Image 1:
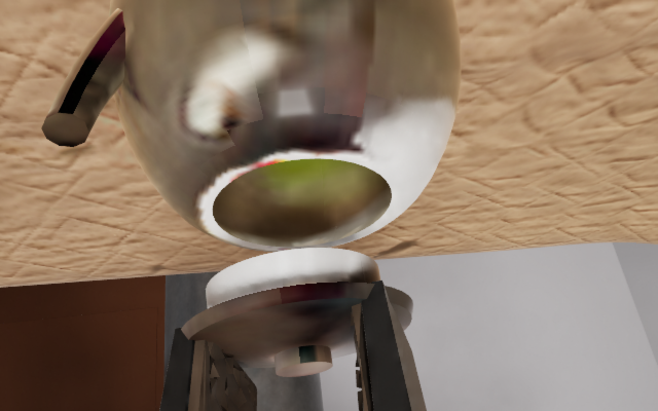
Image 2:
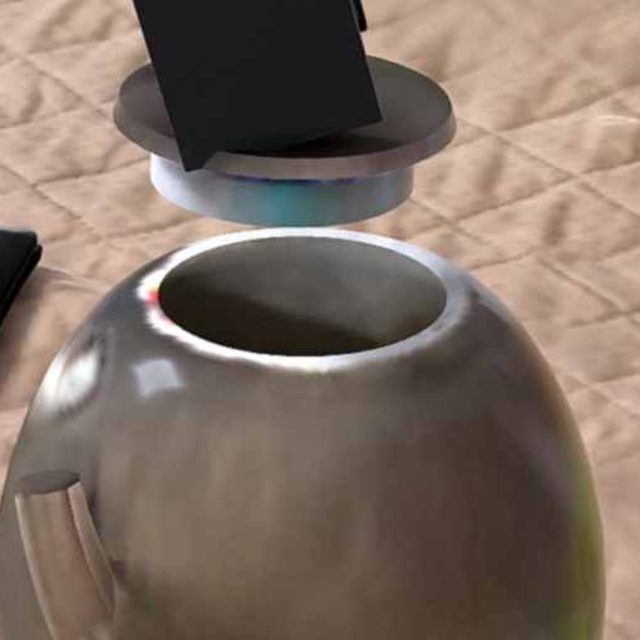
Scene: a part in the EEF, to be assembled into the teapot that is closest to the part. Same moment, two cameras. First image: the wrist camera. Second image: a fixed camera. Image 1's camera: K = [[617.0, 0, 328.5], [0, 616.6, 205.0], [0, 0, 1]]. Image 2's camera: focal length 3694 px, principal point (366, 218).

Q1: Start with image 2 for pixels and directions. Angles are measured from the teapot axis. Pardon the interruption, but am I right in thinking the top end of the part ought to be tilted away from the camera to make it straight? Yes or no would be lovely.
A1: No
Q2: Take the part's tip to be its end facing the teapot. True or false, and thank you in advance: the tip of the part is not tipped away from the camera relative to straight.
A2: True
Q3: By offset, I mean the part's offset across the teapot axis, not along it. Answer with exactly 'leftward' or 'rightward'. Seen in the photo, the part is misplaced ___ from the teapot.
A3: leftward
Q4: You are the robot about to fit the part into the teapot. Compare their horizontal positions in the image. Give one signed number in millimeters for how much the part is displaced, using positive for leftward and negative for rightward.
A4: +2.9 mm
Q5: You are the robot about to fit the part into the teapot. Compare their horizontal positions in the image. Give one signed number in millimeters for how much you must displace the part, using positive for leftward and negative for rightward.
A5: -2.9 mm
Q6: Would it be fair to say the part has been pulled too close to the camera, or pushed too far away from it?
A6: pulled
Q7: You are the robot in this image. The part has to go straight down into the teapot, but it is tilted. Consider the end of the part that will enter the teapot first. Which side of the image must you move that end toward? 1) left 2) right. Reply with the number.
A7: 2
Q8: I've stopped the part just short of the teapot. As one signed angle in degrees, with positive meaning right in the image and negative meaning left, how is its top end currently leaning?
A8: 2°
